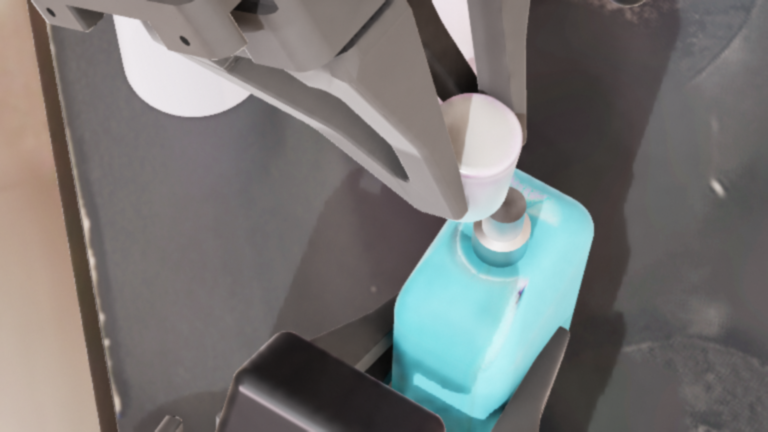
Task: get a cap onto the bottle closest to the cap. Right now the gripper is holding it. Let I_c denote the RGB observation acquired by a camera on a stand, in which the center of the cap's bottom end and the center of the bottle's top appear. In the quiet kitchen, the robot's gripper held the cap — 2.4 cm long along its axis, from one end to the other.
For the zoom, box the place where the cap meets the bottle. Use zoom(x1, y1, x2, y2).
zoom(360, 70, 580, 290)
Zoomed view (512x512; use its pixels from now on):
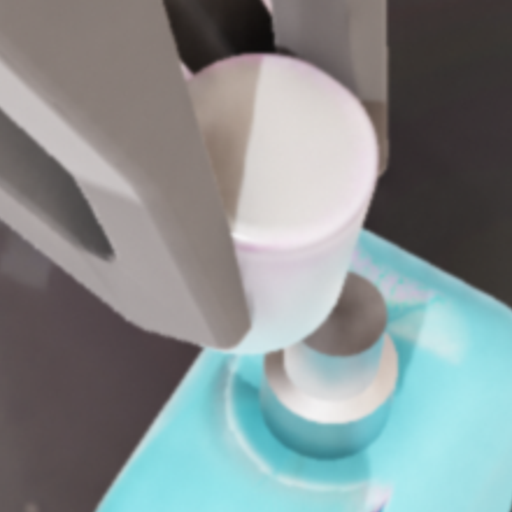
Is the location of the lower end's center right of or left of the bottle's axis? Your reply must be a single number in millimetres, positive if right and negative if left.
-11
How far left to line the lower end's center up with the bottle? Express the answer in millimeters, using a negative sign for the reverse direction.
-11
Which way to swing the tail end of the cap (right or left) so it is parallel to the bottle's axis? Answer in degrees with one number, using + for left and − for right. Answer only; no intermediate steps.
4.3
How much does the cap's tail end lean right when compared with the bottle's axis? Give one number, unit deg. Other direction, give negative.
4.3
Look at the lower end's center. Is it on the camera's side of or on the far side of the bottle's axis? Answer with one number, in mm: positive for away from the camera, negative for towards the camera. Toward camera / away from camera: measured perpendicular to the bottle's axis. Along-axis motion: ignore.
0
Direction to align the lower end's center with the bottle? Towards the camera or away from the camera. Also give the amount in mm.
0 mm
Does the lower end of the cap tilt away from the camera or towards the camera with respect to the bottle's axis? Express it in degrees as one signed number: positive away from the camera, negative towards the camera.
1.6
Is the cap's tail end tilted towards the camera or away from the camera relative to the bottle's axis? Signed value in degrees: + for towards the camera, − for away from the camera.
1.6
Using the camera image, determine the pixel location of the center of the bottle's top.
[338, 313]
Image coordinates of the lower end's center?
[239, 257]
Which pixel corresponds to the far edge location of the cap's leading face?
[251, 164]
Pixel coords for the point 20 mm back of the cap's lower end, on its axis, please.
[264, 167]
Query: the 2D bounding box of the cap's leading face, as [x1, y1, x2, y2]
[135, 163, 344, 354]
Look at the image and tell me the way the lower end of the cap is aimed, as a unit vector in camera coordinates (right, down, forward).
[-0.08, 0.41, 0.91]
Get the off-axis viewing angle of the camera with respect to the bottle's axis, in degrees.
27.4°
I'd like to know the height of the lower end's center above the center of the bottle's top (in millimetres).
9 mm
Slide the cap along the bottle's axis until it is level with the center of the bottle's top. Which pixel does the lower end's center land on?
[235, 298]
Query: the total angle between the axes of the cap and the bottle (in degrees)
4.6°
